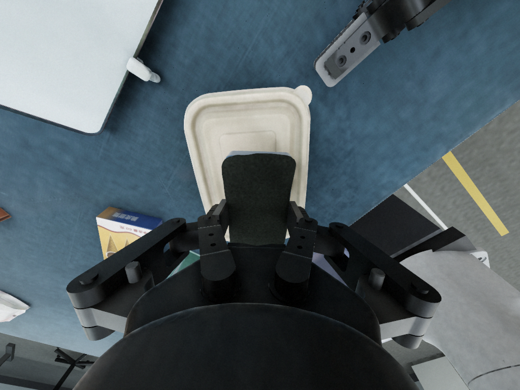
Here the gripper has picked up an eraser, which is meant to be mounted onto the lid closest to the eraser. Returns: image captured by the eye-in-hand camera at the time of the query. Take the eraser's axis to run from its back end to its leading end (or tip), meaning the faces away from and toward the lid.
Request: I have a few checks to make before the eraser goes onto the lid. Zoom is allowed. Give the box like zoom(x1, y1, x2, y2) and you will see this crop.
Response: zoom(180, 110, 350, 280)
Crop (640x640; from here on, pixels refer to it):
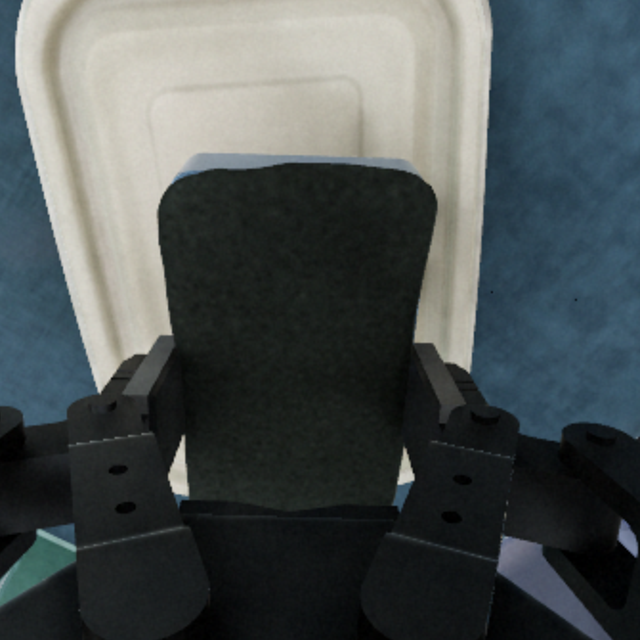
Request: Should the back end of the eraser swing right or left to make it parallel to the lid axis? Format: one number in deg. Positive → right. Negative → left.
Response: -1
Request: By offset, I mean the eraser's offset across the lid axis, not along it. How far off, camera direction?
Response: 5.1 mm too far from the camera.
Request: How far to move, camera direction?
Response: 5.1 mm toward the camera.
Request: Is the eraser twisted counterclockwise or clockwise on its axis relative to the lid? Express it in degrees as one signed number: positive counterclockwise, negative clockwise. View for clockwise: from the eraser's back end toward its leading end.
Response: -5
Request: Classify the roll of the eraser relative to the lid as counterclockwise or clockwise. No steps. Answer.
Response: Clockwise
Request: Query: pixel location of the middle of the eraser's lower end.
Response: (295, 356)
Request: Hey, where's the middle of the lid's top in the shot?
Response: (269, 284)
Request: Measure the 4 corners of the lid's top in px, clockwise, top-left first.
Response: (140, 89), (361, 75), (366, 431), (202, 438)
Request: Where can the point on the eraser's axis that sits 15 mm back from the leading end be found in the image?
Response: (294, 390)
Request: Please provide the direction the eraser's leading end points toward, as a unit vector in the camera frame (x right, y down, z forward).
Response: [0.00, -0.50, 0.87]
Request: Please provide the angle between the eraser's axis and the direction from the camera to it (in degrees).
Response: 33
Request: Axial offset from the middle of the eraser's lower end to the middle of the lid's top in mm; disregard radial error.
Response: 30.7 mm
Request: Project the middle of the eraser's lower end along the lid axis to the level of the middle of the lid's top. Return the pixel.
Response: (298, 302)
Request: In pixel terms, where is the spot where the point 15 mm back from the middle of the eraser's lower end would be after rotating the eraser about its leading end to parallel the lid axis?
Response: (294, 390)
